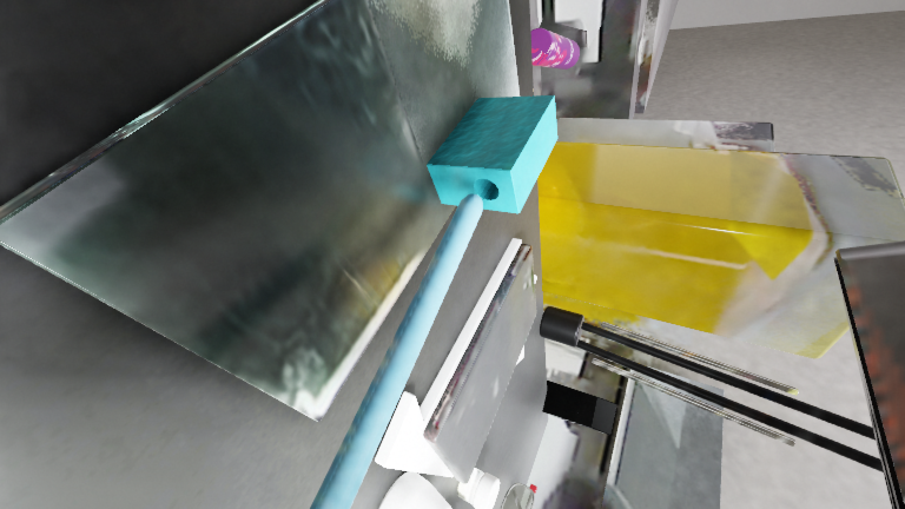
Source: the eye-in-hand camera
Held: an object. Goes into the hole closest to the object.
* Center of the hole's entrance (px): (486,189)
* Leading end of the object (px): (474,200)
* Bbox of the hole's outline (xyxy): [473, 178, 499, 200]
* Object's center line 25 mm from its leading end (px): (451,248)
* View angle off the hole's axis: 48.3 deg
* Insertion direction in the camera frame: [0.44, -0.74, 0.50]
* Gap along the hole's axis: 7 mm
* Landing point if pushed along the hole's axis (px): (481,189)
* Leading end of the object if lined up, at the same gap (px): (479,201)
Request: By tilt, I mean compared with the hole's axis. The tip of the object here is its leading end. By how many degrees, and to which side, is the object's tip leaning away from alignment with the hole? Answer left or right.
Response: 4.9 degrees, left
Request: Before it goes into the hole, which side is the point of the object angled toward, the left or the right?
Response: It's angled toward the left.
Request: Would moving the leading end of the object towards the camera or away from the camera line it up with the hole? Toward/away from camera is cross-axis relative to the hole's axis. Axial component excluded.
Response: Towards
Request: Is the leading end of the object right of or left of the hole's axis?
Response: Left
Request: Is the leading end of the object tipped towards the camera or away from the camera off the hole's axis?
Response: Away
